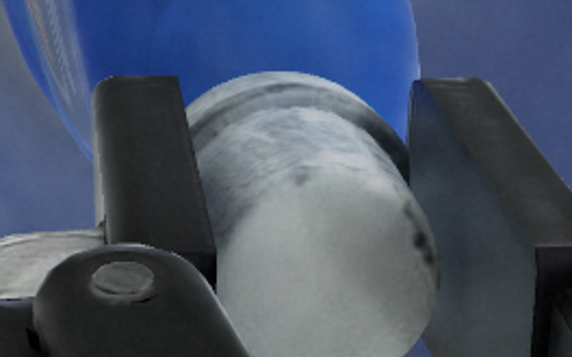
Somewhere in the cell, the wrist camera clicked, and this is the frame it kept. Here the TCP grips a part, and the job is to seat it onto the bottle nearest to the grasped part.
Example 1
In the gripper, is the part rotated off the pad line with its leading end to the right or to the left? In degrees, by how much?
left, 1°
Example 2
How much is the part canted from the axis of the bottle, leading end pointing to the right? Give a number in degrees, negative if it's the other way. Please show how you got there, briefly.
Leading end at [274, 201]
20 mm back along its center line: [317, 264]
If it were straight, that would be at [324, 275]
The difference has a component of 7.4 px to the left
At about 11.69 px/mm, that's 7.4 / 11.69 = 0.6 mm
Its tail end leans asin(0.6 / 20) = 2° that way, so its leading end points to the right
So: +2
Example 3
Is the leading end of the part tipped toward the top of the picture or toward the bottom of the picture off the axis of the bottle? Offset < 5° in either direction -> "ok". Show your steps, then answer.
Leading end at [274, 201]
20 mm back along its center line: [317, 264]
If it were straight, that would be at [324, 275]
The difference has a component of 11.1 px toward the top of the picture
At about 11.3 px/mm, that's 11.1 / 11.3 = 1.0 mm
Its tail end leans asin(1.0 / 20) = 3° that way, so its leading end points toward the bottom of the picture
So: ok
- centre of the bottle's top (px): [285, 115]
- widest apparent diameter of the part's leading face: 268 px
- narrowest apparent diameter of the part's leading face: 257 px
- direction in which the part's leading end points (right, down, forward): [-0.05, -0.13, 0.99]
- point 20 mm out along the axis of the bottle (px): [329, 168]
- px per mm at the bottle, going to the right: 9.0
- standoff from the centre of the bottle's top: 28.2 mm
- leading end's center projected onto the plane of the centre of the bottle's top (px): [220, 121]
